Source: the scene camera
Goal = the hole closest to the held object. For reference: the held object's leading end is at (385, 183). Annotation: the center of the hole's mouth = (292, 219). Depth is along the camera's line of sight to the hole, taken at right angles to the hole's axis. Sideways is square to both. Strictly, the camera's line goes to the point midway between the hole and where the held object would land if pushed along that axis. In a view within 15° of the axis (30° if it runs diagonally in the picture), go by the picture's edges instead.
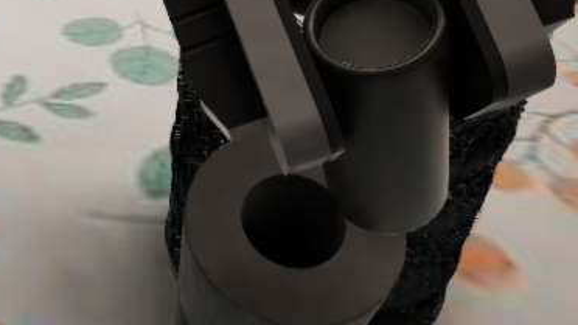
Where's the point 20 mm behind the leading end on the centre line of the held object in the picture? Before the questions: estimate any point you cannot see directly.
(379, 112)
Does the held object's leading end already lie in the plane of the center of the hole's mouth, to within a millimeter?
No
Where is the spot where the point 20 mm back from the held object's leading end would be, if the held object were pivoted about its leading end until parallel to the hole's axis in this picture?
(423, 111)
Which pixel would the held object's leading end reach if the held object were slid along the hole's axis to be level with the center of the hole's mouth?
(360, 231)
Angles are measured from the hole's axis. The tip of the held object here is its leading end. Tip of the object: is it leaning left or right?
Right.
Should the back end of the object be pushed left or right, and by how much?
Right, 14°
